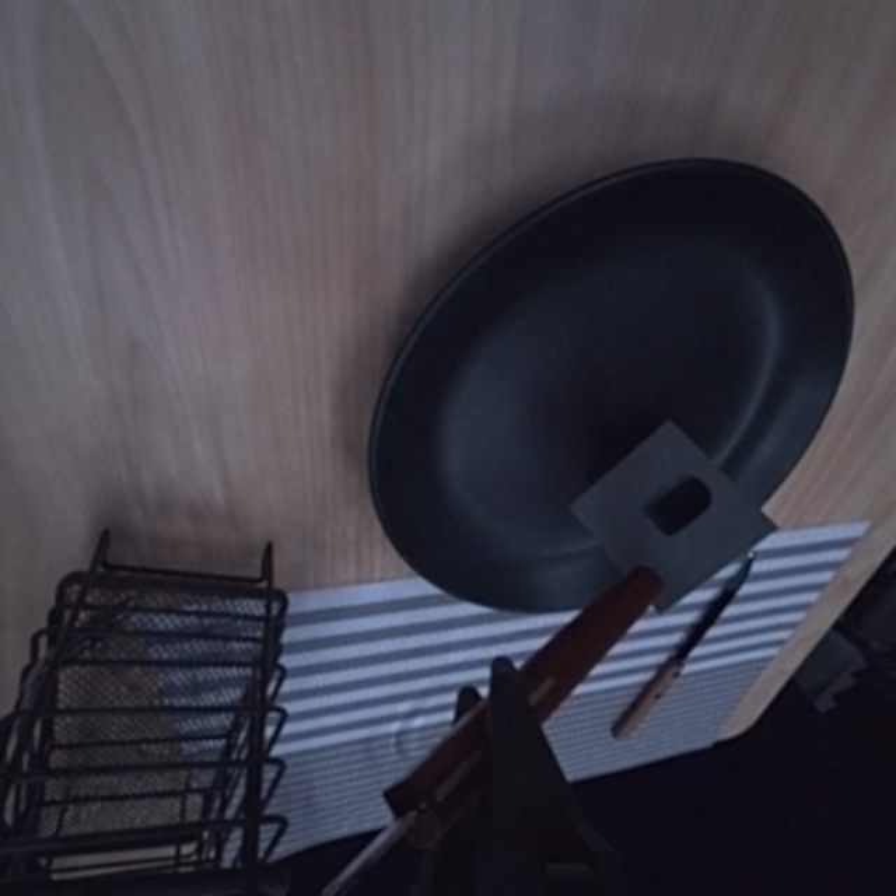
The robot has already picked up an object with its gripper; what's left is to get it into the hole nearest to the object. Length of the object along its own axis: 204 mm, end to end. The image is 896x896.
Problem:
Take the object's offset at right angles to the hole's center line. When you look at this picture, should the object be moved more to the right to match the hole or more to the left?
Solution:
right
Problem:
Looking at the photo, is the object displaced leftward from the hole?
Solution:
Yes
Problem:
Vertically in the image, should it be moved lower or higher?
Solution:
Higher
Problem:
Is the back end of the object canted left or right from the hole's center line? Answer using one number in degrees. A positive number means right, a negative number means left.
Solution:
-14.7
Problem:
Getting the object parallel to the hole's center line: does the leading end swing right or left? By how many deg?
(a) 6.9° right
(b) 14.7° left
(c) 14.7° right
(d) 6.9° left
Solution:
b
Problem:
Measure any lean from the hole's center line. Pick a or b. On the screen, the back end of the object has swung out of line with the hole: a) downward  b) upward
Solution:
a
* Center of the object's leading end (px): (639, 585)
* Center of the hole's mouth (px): (677, 503)
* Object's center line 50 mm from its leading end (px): (554, 669)
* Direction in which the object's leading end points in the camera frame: [0.66, -0.21, 0.72]
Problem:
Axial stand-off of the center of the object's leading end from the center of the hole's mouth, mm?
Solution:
Can't tell exactly when looking along the axis: probably 0 to 16 mm. A side view would settle it.
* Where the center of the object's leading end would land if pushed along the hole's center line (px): (644, 581)
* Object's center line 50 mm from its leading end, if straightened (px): (604, 619)
